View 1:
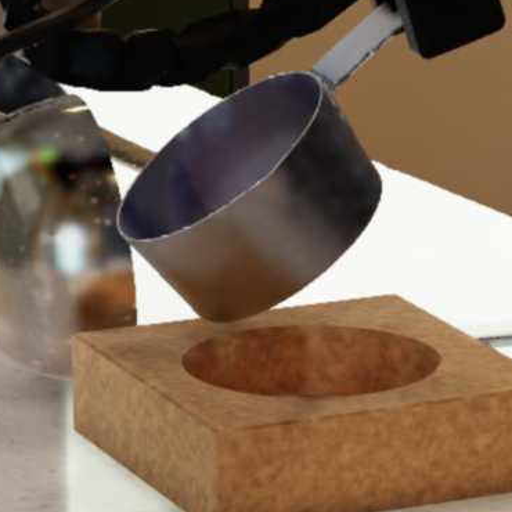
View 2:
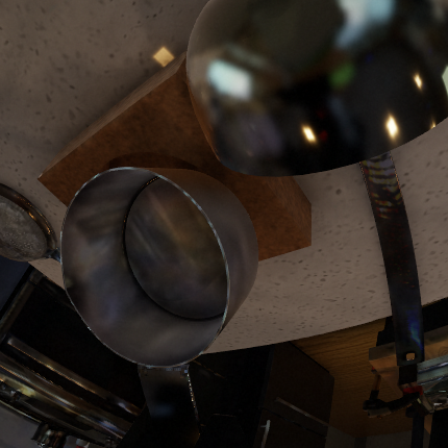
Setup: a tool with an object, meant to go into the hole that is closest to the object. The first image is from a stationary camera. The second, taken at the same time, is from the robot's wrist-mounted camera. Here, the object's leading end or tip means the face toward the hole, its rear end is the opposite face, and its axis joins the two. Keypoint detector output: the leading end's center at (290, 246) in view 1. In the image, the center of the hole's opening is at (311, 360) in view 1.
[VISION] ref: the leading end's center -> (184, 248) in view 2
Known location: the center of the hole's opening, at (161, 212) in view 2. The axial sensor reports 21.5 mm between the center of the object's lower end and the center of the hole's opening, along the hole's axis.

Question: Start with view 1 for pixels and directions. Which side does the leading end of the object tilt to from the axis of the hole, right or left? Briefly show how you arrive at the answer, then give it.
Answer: Leading end at (290, 246)
20 mm back along its center line: (238, 180)
If it were straight, that would be at (290, 158)
The difference has a component of 51.7 px left
At about 4.54 px/mm, that's 51.7 / 4.54 = 11.4 mm
Its rear end leans asin(11.4 / 20) = 35° that way, so its leading end points right
Answer: right
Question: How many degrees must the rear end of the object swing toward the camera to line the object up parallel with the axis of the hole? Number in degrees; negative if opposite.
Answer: -12
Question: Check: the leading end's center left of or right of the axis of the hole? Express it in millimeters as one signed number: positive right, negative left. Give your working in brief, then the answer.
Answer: Leading end at (290, 246), hole at (311, 360)
Gap along the axis ≈ 21.5 mm
Pushed straight in, it lands at (290, 339)
Its miss has a component of 20.8 px left
Scale that way ≈ 4.51 px/mm
Offset = 20.8 / 4.51 = 4.6 mm
Answer: -4.6
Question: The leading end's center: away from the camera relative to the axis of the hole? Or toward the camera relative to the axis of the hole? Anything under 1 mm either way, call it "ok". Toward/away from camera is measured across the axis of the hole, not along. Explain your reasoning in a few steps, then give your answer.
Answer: View 1: leading end at (290, 246), hole at (311, 360)
View 2: leading end at (184, 248), hole at (161, 212)
Let g be the gap along the axis, d the offset away from view 1's camera, and s the offset to the right in view 1
s ≈ -4.6 mm
In view 1 it looks 25.3 mm out along the axis: 0.96 g + 0.28 d = 25.3
In view 2 it looks 11.3 mm across the axis (right is positive): 0.84 d + 0.55 s = 11.3
Solving: g = 21.6 mm, d = 16.5 mm
Answer: away
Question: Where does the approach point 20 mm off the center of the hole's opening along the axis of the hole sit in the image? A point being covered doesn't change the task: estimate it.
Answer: (311, 272)
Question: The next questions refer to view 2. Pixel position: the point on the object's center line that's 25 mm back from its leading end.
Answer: (135, 271)
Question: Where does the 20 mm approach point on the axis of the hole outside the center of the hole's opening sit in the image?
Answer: (144, 252)
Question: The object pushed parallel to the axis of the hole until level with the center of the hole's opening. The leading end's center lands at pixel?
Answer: (198, 202)
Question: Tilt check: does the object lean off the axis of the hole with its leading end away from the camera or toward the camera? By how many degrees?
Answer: away, 27 deg
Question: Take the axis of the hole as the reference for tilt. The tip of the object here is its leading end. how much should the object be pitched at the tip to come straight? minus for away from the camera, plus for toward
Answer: +27°
